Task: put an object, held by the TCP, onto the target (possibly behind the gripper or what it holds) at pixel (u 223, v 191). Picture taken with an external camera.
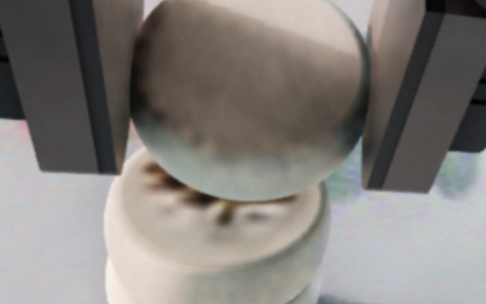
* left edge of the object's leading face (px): (133, 100)
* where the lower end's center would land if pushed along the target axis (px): (246, 179)

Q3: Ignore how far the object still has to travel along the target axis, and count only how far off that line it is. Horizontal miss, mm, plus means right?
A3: 2 mm

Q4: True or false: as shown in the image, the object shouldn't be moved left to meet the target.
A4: False
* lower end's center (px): (252, 108)
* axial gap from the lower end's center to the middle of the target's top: 11 mm

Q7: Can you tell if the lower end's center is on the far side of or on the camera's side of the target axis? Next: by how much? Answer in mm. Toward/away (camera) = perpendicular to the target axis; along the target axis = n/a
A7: far side, 2 mm

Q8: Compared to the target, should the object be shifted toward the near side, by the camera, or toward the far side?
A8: Toward the near side, 2 mm.
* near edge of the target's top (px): (217, 270)

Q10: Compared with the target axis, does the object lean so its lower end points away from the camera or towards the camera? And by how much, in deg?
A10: away, 18.8°
